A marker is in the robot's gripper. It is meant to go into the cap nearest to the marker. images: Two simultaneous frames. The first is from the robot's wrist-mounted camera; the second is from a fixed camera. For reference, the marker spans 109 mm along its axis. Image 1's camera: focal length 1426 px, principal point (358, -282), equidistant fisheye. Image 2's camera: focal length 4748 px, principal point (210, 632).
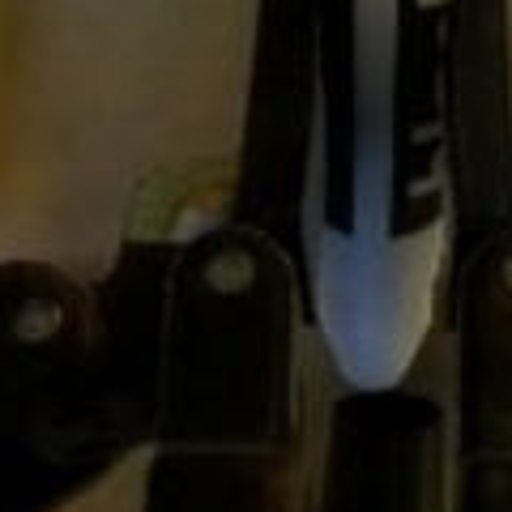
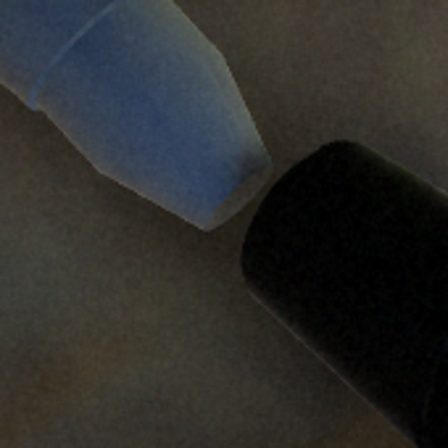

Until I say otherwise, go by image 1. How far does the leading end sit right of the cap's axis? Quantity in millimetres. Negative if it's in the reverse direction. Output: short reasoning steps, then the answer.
Leading end at (373, 369), cap at (388, 411)
Gap along the axis ≈ 6.0 mm
Pushed straight in, it lands at (371, 409)
Its miss has a component of 17.2 px left
Scale that way ≈ 7.48 px/mm
Offset = 17.2 / 7.48 = 2.3 mm
Answer: -2.3
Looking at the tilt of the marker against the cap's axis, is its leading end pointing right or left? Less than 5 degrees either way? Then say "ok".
ok
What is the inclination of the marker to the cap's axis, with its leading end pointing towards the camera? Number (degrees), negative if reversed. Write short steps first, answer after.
If it were straight, the marker would be seen about 70° from end-on
It's seen about 48° from end-on
Its tail end leans 70 - 48 = 22° towards the camera, so its leading end points away from the camera
Answer: -22
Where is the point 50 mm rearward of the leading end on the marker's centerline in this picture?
(381, 49)
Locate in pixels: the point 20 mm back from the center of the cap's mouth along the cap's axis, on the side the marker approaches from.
(396, 272)
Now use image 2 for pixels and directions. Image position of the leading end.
(238, 198)
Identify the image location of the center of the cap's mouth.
(307, 218)
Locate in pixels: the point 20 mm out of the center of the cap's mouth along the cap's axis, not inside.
(146, 98)
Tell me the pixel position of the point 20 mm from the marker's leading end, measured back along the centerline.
(82, 28)
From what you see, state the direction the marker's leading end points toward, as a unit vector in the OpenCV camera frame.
[0.67, 0.73, -0.13]
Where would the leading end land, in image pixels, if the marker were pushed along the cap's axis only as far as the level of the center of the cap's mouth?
(287, 235)
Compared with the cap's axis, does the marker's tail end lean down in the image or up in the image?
Up
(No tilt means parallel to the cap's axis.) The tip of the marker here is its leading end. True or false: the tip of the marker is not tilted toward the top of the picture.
True
